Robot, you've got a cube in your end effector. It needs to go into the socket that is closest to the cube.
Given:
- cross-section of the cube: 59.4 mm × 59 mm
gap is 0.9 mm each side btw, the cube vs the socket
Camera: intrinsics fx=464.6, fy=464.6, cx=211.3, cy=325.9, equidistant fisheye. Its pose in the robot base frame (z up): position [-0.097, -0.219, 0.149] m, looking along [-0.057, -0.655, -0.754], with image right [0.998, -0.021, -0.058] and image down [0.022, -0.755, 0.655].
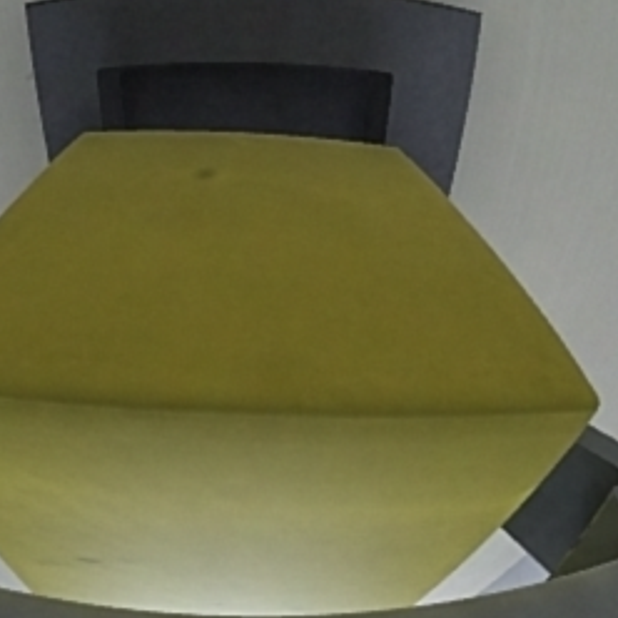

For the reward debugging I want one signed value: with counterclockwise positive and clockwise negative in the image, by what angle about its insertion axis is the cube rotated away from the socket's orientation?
-2.4°
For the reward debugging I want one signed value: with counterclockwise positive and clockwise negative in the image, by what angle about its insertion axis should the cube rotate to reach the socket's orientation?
2.4°
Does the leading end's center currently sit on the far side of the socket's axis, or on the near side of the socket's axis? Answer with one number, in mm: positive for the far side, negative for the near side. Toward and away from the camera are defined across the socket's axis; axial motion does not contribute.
9.8
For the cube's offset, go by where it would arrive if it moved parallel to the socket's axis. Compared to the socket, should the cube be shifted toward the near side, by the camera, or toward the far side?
Toward the near side, 9.8 mm.
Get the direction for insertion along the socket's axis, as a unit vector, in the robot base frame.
[0.00, 0.00, -1.00]
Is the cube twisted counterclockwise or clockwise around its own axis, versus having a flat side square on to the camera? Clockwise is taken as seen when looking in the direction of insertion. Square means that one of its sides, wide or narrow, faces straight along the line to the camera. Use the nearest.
clockwise
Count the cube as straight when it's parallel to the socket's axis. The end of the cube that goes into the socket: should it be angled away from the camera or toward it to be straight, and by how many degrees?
Toward the camera, 2.2°
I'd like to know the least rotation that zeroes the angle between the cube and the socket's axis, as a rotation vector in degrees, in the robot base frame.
[2, -1, 0]
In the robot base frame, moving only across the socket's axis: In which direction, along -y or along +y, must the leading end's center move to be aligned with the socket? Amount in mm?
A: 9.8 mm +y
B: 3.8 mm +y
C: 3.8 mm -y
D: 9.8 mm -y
A
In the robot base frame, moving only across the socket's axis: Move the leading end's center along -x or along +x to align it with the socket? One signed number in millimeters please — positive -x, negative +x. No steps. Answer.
-1.7
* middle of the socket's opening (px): [243, 197]
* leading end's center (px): [234, 271]
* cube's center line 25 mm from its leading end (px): [234, 351]
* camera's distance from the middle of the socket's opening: 10.6 cm
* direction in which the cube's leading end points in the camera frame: [0.04, -0.63, 0.78]
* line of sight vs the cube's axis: 31.9°
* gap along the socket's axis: 15.4 mm
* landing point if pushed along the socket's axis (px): [236, 234]
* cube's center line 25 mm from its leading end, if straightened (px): [232, 355]
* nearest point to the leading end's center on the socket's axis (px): [244, 230]
